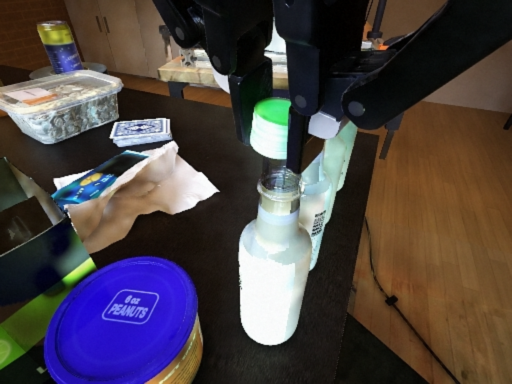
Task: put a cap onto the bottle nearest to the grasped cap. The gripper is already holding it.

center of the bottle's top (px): x=283, y=157
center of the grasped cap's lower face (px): x=276, y=143
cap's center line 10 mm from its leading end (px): x=279, y=125
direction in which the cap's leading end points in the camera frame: [-0.12, 0.71, 0.69]
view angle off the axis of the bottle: 59°
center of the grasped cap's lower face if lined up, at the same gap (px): x=284, y=143
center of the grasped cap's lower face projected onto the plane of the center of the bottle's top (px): x=275, y=156
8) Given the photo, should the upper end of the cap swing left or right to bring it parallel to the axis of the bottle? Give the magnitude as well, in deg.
6° left
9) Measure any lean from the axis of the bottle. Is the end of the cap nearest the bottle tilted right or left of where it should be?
left
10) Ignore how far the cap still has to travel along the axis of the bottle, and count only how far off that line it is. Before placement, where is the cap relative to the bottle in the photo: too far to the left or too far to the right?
It's too far to the left.
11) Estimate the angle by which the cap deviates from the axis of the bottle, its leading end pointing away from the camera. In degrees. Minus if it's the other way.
5
